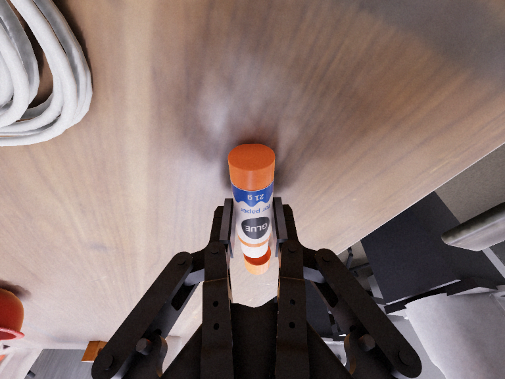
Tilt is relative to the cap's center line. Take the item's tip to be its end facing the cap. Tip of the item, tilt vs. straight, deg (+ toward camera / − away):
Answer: 3°

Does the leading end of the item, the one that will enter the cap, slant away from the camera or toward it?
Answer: toward

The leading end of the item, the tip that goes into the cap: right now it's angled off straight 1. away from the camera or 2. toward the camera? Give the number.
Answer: 2

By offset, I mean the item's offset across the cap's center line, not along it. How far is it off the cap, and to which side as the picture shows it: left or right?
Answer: 2.4 mm to the left

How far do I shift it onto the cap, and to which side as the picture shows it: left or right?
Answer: 2.4 mm to the right

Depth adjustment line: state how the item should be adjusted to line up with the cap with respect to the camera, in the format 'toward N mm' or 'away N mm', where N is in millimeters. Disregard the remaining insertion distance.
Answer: away 4.6 mm

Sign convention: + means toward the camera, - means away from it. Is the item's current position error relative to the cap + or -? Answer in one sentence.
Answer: The error is +.

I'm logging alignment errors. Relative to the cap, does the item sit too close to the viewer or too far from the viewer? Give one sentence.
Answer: It sits too close to the viewer.
